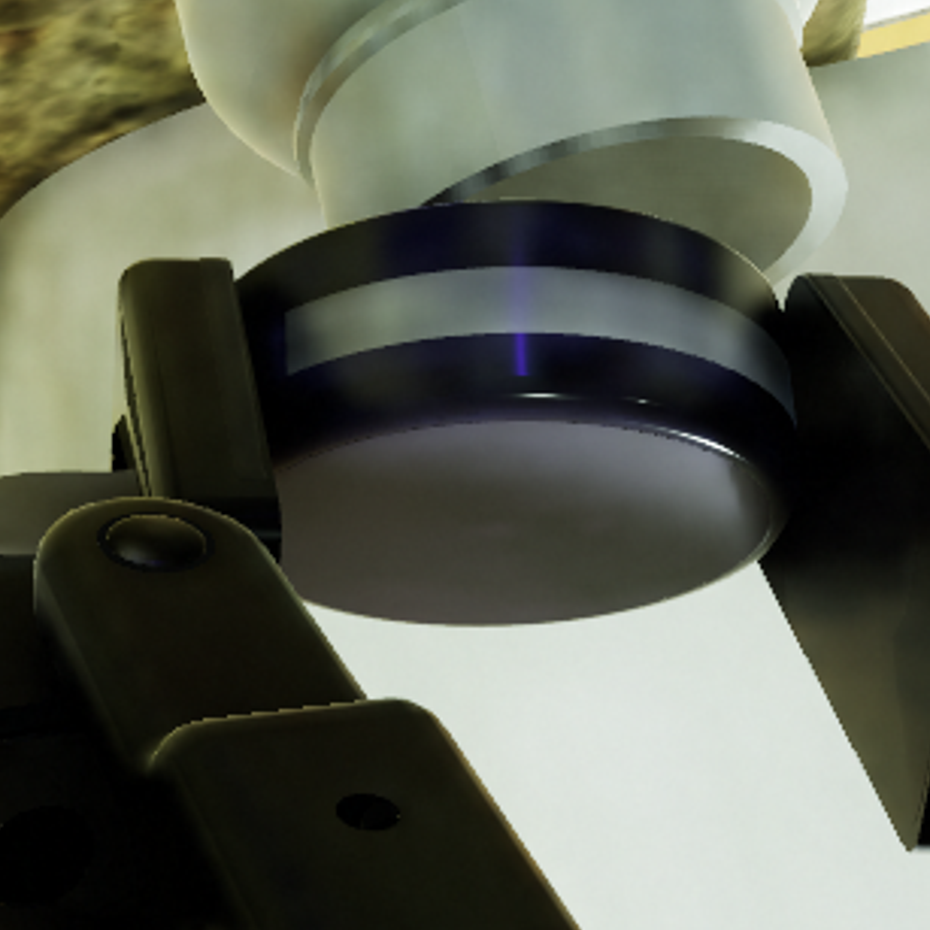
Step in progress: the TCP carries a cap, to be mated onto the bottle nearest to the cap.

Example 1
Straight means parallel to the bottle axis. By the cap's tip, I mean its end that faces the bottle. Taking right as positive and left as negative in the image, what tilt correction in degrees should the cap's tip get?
-11°
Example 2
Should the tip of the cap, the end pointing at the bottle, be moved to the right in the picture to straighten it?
No
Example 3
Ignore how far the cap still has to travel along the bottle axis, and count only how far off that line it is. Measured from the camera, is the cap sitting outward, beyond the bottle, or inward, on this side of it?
Inward
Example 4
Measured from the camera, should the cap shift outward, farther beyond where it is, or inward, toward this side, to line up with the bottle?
Outward
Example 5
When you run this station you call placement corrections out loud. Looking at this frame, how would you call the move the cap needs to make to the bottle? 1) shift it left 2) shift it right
2
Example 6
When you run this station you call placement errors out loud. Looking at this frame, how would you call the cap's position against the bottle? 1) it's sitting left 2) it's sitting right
1
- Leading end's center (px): (485, 337)
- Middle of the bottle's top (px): (594, 256)
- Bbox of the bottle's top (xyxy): [345, 114, 843, 375]
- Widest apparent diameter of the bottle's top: 511 px
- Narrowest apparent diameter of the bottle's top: 220 px
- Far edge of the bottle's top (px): (617, 356)
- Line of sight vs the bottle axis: 64°
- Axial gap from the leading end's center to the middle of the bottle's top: 0.0053 m
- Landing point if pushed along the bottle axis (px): (467, 272)
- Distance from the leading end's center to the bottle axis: 0.0093 m
